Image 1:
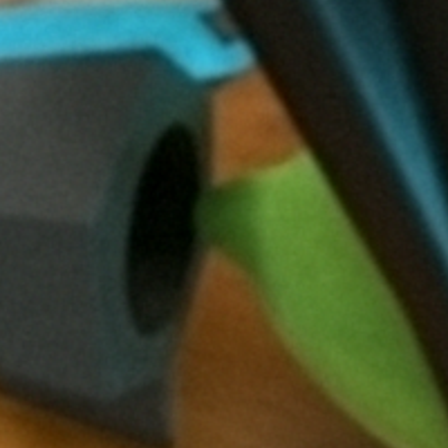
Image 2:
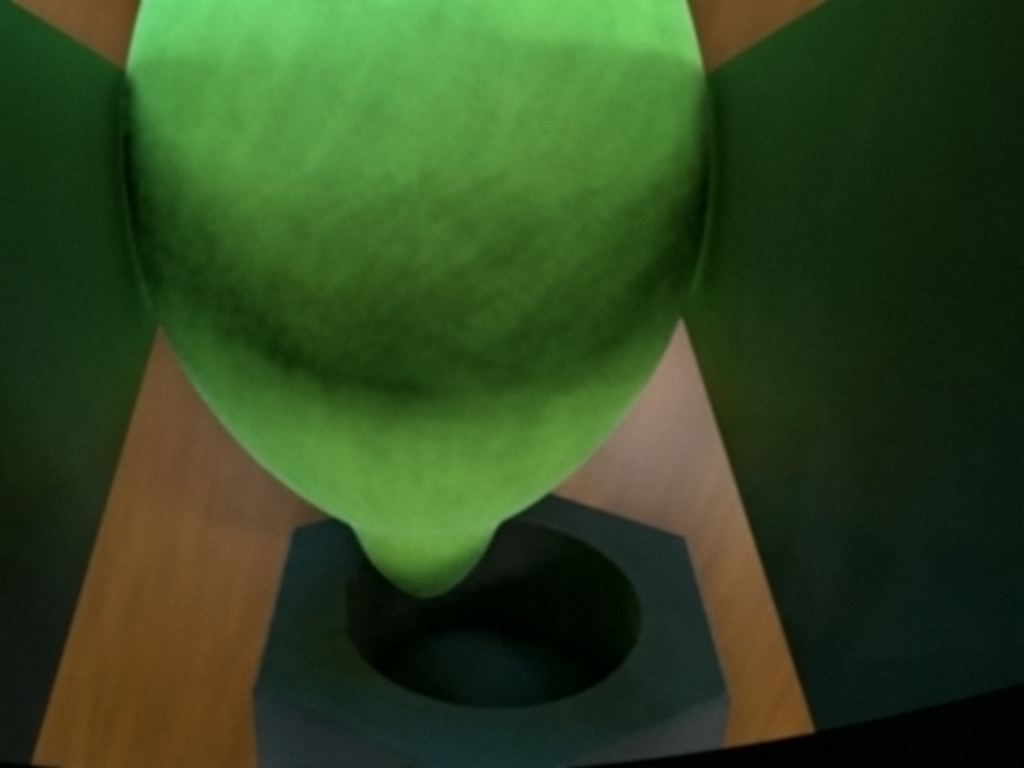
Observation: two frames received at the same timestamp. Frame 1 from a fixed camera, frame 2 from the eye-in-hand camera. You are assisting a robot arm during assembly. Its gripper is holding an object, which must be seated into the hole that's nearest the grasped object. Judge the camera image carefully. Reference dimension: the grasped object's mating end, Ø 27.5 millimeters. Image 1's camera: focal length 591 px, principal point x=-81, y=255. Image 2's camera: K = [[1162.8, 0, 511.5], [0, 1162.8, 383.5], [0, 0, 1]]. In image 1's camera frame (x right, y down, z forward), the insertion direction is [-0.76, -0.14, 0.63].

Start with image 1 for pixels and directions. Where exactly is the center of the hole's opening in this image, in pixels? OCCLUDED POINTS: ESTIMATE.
x=167, y=232
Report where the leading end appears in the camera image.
x=194, y=207
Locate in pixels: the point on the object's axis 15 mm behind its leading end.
x=325, y=234
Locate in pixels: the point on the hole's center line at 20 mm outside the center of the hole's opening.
x=356, y=253
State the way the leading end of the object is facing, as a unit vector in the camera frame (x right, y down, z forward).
[-0.81, -0.26, 0.53]
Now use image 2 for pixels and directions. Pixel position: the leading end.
x=426, y=593
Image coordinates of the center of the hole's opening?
x=492, y=603
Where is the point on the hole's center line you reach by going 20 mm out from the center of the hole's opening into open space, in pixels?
x=501, y=419
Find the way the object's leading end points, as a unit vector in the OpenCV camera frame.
[-0.01, 0.95, 0.32]
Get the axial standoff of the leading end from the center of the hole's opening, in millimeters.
1.5 mm
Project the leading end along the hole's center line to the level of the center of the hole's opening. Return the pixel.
x=426, y=605
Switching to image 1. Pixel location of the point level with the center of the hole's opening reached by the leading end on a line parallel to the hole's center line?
x=183, y=206
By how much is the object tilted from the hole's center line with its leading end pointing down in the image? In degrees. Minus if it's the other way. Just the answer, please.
-7
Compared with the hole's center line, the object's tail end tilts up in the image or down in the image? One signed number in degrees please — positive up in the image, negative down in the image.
-7
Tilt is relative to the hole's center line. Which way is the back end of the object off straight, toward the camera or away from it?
Away from the camera, by 6°.
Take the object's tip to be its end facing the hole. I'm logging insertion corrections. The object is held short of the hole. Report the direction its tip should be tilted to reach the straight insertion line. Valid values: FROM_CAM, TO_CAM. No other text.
FROM_CAM
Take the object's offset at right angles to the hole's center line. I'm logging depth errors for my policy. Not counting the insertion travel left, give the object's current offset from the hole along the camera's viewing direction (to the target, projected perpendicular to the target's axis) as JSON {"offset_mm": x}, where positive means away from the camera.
{"offset_mm": 5.2}
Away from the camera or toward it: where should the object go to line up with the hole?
Toward it
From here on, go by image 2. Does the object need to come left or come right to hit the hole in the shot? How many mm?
Right, 6.3 mm
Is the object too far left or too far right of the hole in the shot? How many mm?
Left, 6.3 mm
